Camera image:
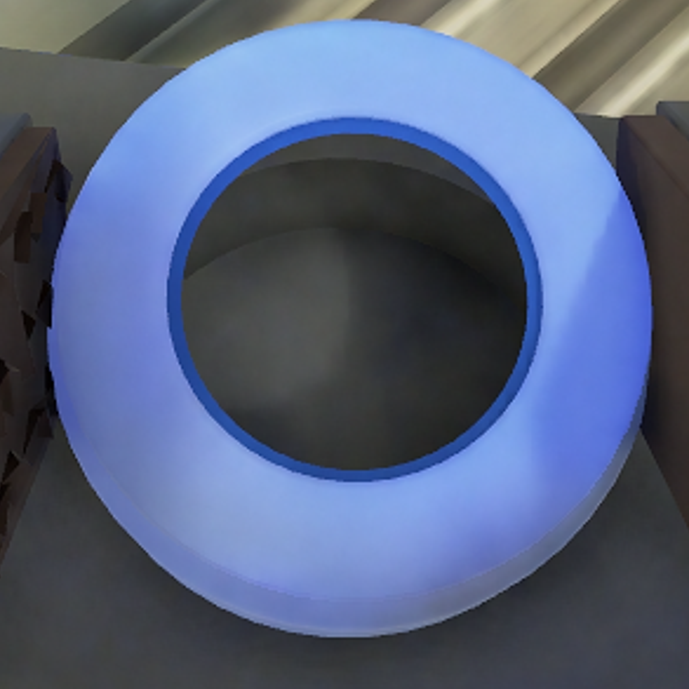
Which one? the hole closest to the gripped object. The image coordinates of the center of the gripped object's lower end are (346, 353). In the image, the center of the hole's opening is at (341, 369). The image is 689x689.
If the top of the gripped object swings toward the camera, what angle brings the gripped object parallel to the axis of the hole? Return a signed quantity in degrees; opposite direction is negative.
-15

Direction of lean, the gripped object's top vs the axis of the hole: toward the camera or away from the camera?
toward

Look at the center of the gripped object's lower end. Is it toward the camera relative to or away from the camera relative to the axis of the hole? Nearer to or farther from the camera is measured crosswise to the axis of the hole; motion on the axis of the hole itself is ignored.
toward

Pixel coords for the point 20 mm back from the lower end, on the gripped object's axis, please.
(354, 295)

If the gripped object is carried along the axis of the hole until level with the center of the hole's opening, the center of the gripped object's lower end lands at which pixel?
(344, 398)

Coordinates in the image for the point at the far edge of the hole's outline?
(352, 158)

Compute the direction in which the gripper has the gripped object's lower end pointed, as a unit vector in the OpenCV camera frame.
[-0.02, 0.26, 0.97]
